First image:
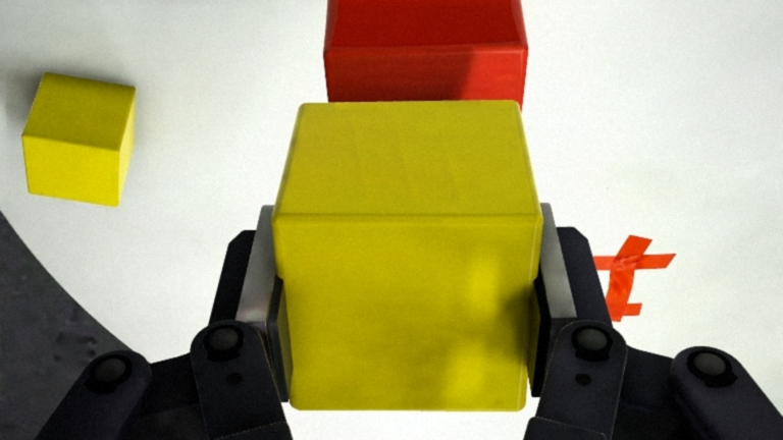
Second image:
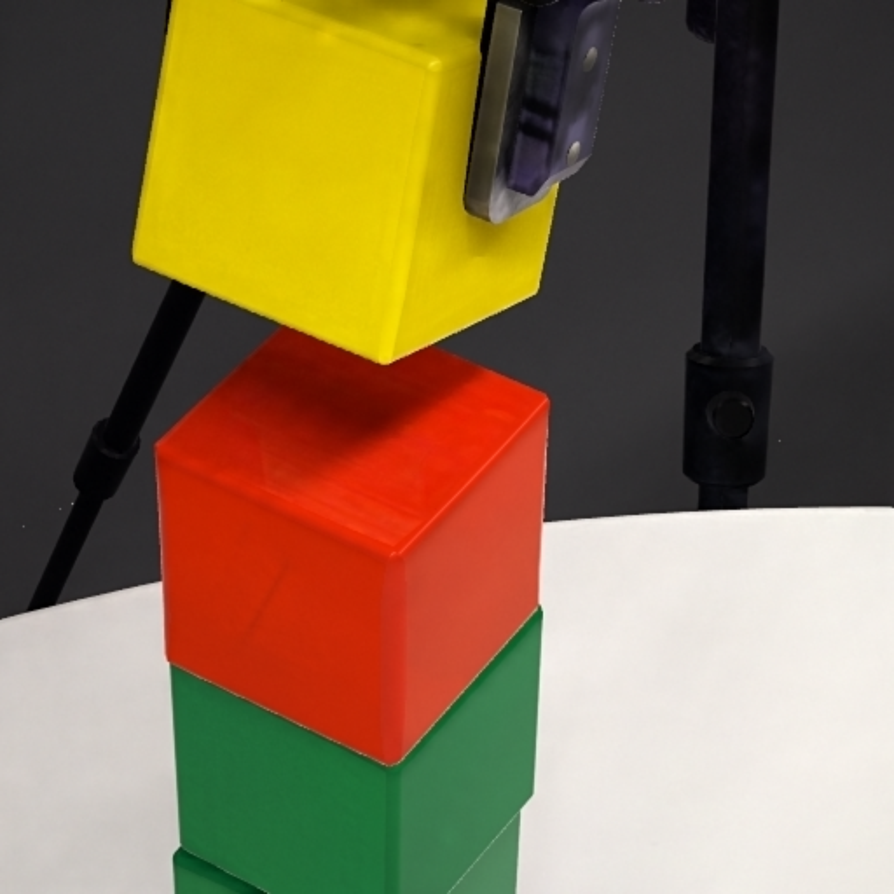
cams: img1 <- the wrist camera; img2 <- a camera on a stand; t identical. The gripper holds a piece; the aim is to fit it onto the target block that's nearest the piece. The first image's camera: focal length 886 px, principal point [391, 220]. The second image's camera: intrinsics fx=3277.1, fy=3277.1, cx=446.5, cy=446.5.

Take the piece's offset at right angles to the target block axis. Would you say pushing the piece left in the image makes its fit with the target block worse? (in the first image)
Yes
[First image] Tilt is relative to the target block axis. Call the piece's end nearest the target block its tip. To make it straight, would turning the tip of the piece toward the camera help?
Yes
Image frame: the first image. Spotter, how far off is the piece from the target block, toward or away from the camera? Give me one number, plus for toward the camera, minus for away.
+2.5 mm
